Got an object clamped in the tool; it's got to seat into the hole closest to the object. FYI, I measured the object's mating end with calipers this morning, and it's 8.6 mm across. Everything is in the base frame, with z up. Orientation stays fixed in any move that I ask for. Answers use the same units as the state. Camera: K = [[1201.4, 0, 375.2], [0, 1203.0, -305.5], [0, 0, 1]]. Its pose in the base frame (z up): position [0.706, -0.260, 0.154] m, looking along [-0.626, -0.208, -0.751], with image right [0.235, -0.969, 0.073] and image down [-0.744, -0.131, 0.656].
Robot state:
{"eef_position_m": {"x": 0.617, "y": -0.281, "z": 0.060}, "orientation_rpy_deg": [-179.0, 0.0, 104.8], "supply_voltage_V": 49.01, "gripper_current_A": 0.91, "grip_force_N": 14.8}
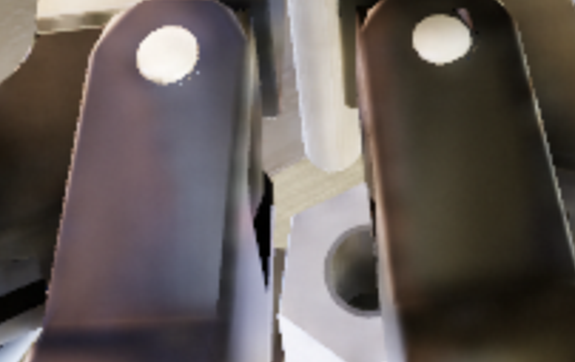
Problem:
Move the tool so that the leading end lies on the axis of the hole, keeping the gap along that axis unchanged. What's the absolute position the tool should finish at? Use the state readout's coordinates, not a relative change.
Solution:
{"x": 0.618, "y": -0.285, "z": 0.065}
